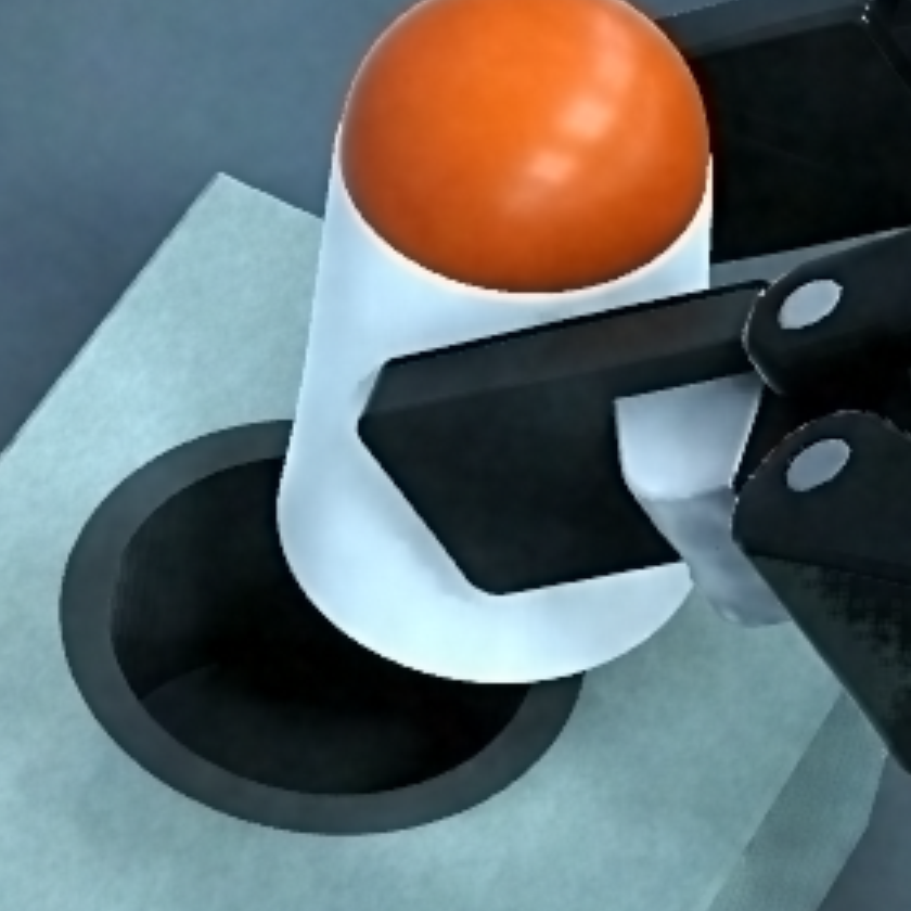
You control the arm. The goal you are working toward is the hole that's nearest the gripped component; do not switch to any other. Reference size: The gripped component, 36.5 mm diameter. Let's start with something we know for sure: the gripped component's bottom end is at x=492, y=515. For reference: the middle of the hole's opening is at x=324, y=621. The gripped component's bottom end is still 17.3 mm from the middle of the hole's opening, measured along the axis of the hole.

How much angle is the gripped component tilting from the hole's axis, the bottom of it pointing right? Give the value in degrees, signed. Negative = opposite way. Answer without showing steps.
3.7

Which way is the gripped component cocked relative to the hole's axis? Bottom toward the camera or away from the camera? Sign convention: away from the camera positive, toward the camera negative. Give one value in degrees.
-0.4
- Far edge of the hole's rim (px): x=354, y=459
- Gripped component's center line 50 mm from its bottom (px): x=528, y=107
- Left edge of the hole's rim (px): x=111, y=585
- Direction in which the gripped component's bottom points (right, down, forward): [-0.08, 0.66, 0.75]
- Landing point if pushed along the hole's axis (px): x=469, y=641
